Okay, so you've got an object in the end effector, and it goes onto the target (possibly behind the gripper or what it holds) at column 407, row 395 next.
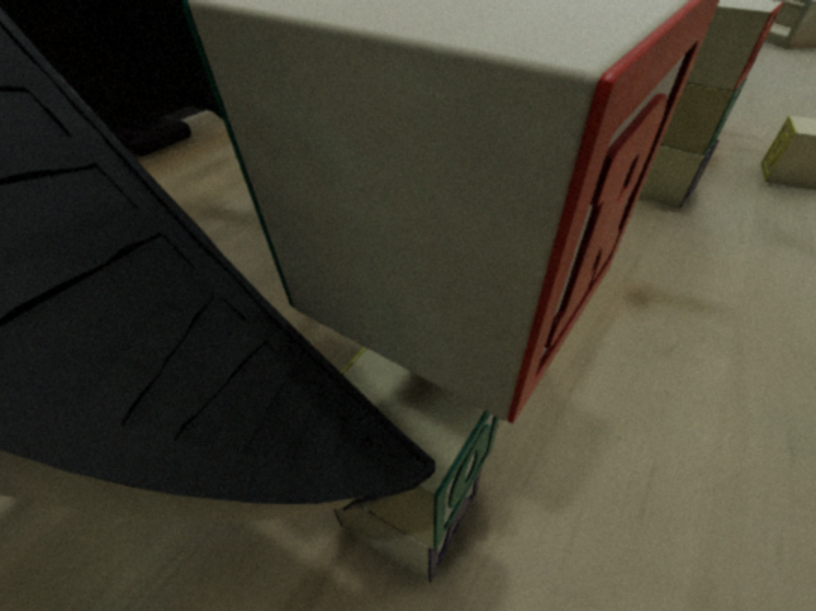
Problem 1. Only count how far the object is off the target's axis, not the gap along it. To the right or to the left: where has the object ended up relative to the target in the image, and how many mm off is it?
To the right, 8 mm
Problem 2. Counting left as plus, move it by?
8 mm
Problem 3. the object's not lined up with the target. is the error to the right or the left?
to the right
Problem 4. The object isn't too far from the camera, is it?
No, it isn't.
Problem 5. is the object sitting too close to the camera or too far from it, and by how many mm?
too close to the camera, 5 mm
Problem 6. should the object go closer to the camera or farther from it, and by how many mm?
farther from the camera, 5 mm
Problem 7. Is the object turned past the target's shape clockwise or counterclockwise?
clockwise
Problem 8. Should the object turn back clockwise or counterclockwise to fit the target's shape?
counterclockwise
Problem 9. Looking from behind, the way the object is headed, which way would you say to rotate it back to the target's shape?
Counterclockwise.
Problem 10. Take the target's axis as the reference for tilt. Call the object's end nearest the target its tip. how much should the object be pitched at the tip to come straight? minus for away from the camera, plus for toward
+1.6°
